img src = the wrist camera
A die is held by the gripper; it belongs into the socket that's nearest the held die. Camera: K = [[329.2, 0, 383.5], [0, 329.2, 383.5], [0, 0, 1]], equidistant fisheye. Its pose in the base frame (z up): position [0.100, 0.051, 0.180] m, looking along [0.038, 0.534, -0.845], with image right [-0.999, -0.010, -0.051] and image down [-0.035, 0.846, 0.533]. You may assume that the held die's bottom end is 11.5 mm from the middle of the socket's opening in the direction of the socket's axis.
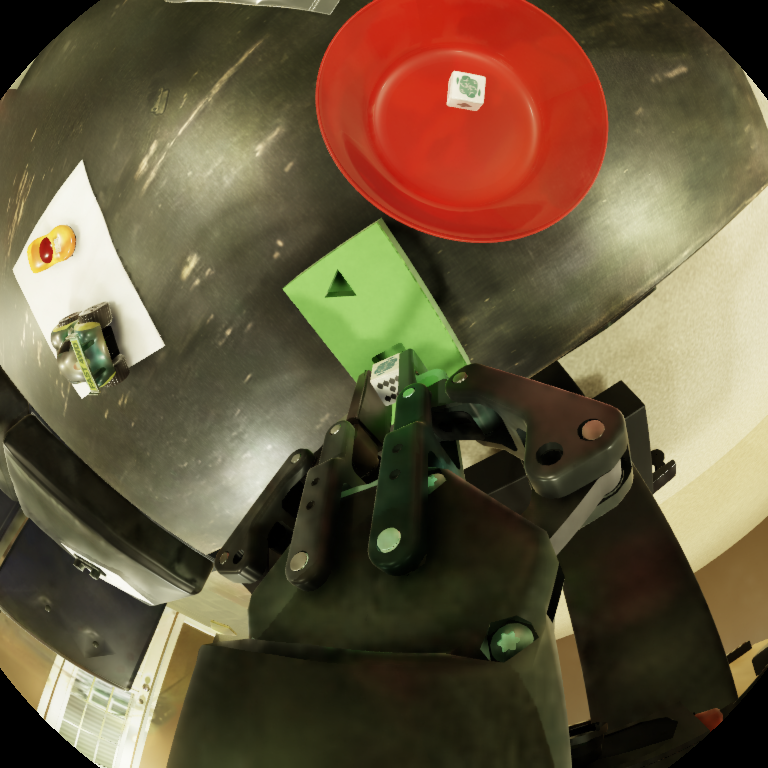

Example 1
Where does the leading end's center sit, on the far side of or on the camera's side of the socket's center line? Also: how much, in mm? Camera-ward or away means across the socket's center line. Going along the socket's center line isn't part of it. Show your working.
Leading end at (393, 370), socket at (394, 363)
Gap along the axis ≈ 11.5 mm
Pushed straight in, it lands at (394, 359)
Its miss has a component of 4.5 px towards the camera
Scale that way ≈ 1.7 px/mm
Offset = 4.5 / 1.7 = 2.6 mm
So: Camera's side, 2.6 mm
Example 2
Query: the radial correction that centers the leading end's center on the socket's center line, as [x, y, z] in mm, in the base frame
[-0.3, 2.7, 0.0]
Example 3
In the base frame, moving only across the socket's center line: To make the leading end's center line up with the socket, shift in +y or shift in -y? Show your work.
Move right ≈ 0.3 mm, along [-1.00, 0.02, 0.00]
Move away from the camera ≈ 2.7 mm, along [0.02, 1.00, 0.00]
y: 0.3 × 0.02 + 2.7 × 1.0 = 2.7 mm
So: +y
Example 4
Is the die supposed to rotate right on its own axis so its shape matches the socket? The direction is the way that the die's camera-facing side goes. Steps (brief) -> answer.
Across its leading end, its midline runs from (379, 376) to (408, 364)
Matched to the socket, that would run from (380, 377) to (408, 362)
So it's rolled about 6° right
So: No
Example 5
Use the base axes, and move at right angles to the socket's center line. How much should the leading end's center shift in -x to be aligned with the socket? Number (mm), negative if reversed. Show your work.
Move right ≈ 0.3 mm, along [-1.00, 0.02, 0.00]
Move away from the camera ≈ 2.7 mm, along [0.02, 1.00, 0.00]
x: 0.3 × -1.0 + 2.7 × 0.02 = -0.2 mm
So: +0.2
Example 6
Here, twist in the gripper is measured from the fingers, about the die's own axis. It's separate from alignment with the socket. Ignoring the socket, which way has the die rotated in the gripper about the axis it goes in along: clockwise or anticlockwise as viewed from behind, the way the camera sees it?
clockwise
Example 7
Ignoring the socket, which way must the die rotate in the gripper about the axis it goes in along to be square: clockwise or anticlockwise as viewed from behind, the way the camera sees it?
anticlockwise
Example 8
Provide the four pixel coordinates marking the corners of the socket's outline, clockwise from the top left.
(370, 358), (400, 341), (419, 368), (389, 384)
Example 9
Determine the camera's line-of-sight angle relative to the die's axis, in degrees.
30°
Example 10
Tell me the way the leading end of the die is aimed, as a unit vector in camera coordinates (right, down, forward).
[0.05, -0.54, 0.84]
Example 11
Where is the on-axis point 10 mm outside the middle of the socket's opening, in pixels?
(394, 373)
